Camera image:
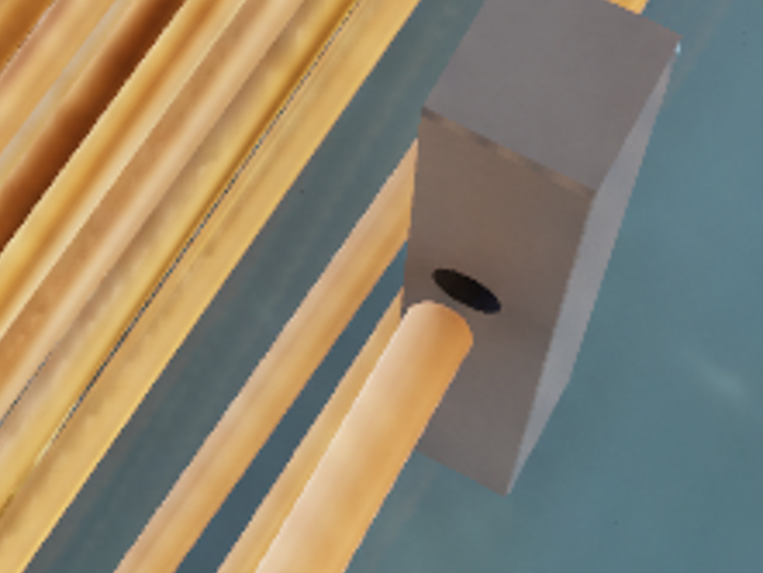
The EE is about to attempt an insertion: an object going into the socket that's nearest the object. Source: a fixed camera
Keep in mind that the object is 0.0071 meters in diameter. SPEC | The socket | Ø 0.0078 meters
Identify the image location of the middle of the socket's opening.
(466, 291)

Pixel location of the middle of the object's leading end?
(442, 323)

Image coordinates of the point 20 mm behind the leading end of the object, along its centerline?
(354, 477)

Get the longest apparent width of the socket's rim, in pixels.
78 px

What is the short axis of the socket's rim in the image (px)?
27 px

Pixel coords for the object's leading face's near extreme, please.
(451, 306)

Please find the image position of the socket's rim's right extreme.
(500, 310)

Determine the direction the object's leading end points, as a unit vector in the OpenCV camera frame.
[0.44, -0.69, 0.57]

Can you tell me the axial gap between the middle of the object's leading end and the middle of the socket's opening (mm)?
4 mm

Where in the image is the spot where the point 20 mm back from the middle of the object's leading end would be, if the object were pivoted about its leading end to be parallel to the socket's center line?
(346, 493)

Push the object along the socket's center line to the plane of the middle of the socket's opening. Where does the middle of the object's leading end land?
(460, 290)

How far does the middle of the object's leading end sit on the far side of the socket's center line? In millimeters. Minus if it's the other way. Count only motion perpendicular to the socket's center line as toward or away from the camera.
1

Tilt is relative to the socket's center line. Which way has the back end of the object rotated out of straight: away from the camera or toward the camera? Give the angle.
Toward the camera, 13°

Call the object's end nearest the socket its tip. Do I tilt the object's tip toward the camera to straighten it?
Yes.
